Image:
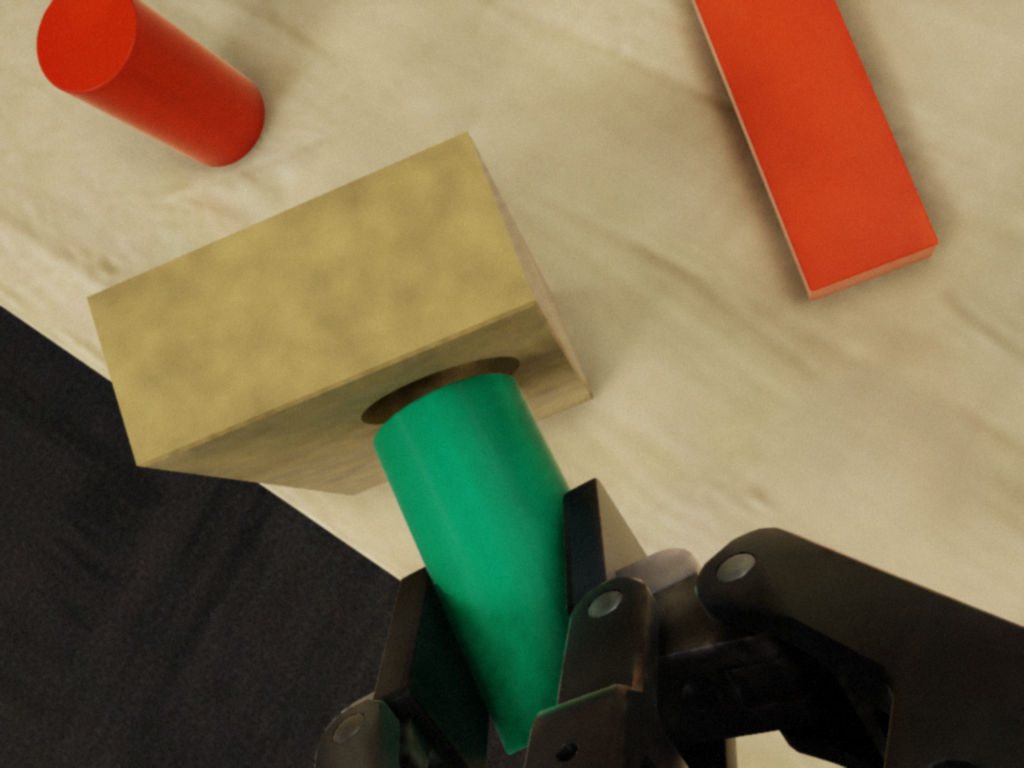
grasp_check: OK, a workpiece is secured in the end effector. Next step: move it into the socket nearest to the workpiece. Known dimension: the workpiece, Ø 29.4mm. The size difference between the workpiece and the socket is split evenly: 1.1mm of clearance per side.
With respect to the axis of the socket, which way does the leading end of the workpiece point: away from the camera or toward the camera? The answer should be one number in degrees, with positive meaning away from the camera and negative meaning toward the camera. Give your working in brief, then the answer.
If it were straight, the workpiece would be seen about 79° from end-on
It's seen about 71° from end-on
Its rear end leans 79 - 71 = 8° toward the camera, so its leading end points away from the camera
Answer: +8
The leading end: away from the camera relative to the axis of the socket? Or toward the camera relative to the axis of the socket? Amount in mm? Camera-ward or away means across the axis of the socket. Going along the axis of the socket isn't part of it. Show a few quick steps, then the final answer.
Leading end at (445, 413), socket at (441, 391)
Gap along the axis ≈ 4.1 mm
Pushed straight in, it lands at (437, 393)
Its miss has a component of 0.2 px away from the camera
Scale that way ≈ 1.16 px/mm
Offset = 0.2 / 1.16 = 0.2 mm
Answer: 0.2 mm away
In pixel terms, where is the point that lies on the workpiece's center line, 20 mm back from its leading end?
(489, 508)
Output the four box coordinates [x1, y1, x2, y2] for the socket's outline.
[361, 356, 519, 424]
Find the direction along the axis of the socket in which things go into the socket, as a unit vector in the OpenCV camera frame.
[-0.35, -0.91, 0.20]
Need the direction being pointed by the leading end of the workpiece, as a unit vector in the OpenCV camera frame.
[-0.42, -0.85, 0.32]
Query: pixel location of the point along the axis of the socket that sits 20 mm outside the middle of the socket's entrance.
(478, 491)
